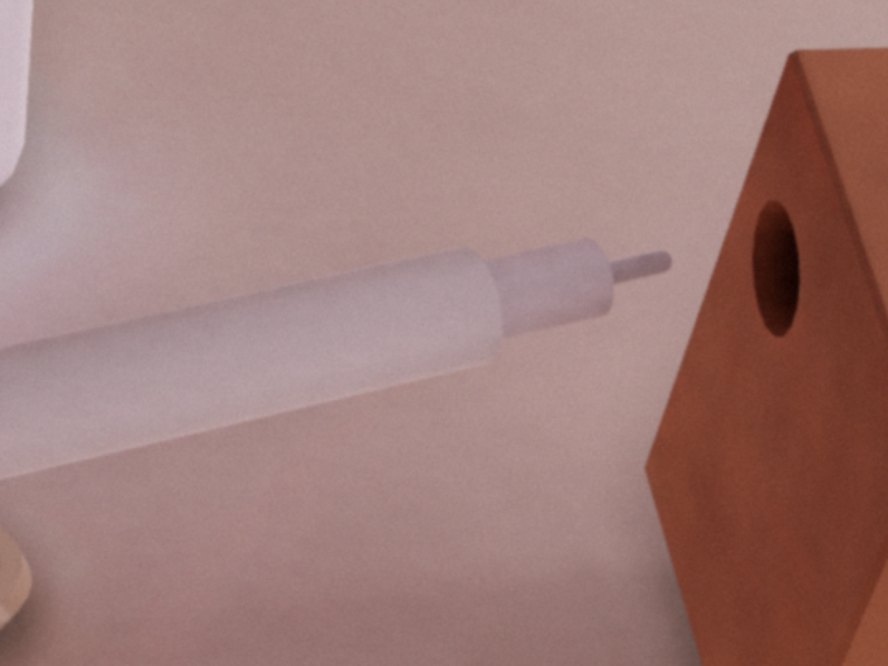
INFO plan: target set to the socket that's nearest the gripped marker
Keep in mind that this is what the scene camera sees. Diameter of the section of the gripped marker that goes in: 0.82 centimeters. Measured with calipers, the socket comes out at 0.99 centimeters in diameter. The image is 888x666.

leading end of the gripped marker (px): (670,259)
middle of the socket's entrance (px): (775,268)
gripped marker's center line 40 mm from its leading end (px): (144,380)
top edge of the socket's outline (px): (772,199)
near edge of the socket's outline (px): (799,267)
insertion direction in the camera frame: [0.93, -0.05, 0.37]
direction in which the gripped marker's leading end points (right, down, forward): [0.82, -0.21, 0.54]
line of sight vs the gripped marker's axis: 60.2°
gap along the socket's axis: 9 mm
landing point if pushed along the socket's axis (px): (798,253)
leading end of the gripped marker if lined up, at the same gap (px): (648,274)
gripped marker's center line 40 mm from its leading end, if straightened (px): (94,284)

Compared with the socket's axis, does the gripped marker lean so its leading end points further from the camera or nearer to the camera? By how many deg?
further, 11.8°

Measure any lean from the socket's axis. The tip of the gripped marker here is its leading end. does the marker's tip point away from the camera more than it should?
yes

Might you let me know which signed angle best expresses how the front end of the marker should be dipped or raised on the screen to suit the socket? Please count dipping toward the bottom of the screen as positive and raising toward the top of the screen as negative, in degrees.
+9.0°

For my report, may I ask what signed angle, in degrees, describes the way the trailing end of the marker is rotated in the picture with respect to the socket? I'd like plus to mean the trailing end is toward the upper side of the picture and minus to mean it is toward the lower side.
-9.0°

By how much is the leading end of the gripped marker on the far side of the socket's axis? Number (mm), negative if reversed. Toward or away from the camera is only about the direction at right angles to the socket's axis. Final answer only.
-5

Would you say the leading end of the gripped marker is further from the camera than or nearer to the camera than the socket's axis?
nearer
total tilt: 14.8°
